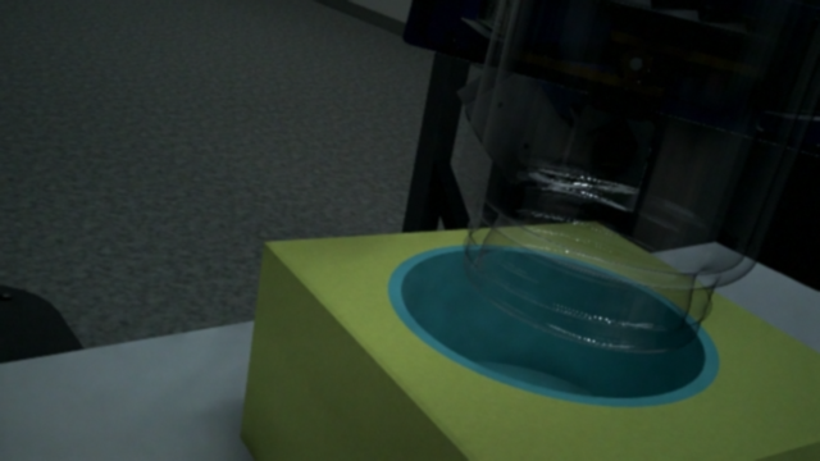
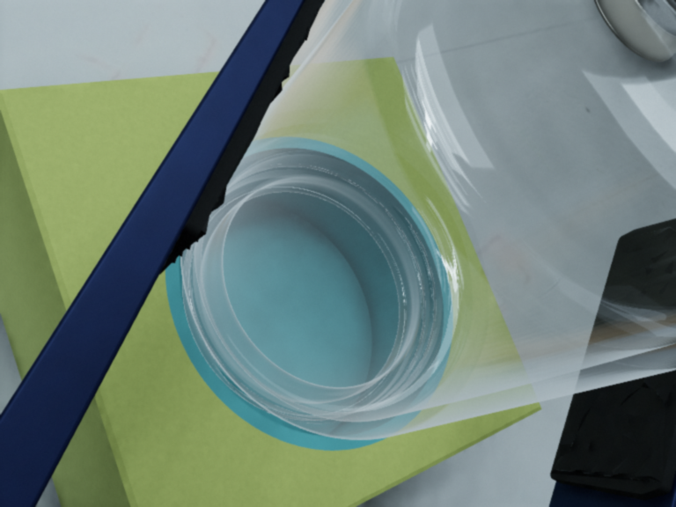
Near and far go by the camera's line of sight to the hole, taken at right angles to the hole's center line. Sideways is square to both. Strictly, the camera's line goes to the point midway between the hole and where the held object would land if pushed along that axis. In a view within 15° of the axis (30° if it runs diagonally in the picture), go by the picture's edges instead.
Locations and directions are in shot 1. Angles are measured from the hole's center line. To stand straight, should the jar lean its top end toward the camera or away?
toward

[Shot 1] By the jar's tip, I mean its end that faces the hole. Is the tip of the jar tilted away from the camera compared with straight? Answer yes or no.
no

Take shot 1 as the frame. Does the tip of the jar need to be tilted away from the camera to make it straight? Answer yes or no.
yes

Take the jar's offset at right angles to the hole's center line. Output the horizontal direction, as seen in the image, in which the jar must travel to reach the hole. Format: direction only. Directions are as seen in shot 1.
left

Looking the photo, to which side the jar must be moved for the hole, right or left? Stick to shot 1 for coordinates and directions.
Left

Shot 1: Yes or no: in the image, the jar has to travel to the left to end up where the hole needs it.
Yes

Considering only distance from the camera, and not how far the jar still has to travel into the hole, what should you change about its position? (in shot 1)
Move it closer to the camera

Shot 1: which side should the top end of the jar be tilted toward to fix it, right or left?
left

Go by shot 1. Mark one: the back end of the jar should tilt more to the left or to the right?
left

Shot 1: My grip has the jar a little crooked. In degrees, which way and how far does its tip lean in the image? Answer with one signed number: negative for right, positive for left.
2°
